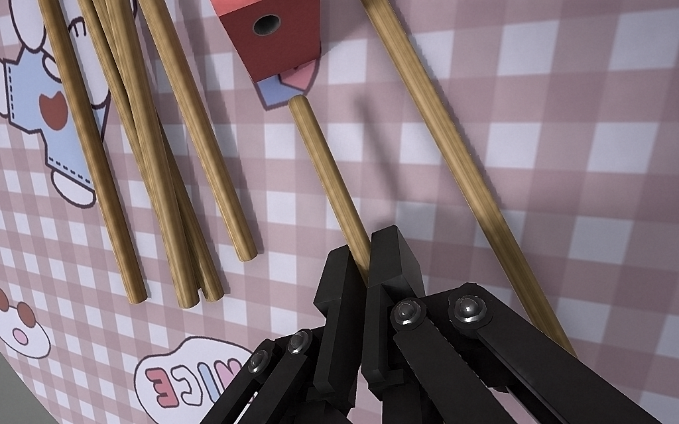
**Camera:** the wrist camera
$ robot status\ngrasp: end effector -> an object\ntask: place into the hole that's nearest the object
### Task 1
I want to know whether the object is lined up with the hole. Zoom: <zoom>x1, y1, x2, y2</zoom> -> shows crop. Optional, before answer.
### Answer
<zoom>160, 0, 410, 250</zoom>
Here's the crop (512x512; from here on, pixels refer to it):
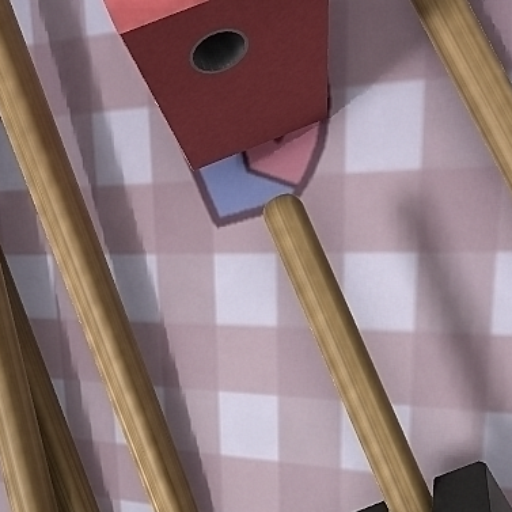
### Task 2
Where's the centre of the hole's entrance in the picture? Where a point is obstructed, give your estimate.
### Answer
x=219, y=52
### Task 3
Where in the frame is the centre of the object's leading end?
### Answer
x=278, y=201
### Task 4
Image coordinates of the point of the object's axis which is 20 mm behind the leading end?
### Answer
x=344, y=351
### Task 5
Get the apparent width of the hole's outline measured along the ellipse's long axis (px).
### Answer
56
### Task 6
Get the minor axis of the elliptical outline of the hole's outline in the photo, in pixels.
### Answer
36
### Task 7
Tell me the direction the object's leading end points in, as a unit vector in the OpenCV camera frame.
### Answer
[-0.40, -0.91, -0.08]
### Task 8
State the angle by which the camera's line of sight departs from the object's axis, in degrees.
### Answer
71.0
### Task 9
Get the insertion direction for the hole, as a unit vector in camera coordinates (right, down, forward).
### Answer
[-0.39, -0.92, -0.06]
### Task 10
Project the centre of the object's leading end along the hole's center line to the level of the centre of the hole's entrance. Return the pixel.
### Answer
x=223, y=69
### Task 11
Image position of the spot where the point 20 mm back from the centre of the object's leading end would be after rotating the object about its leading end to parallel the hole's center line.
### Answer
x=343, y=352
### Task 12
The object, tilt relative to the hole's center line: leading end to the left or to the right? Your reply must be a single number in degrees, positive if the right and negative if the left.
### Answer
-0.4
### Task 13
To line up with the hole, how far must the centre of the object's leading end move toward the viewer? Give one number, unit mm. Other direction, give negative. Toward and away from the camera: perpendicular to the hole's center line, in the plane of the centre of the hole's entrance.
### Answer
3.3
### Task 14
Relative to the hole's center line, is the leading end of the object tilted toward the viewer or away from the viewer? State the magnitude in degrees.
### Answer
0.7° toward
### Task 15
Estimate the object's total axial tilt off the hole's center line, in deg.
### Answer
0.8
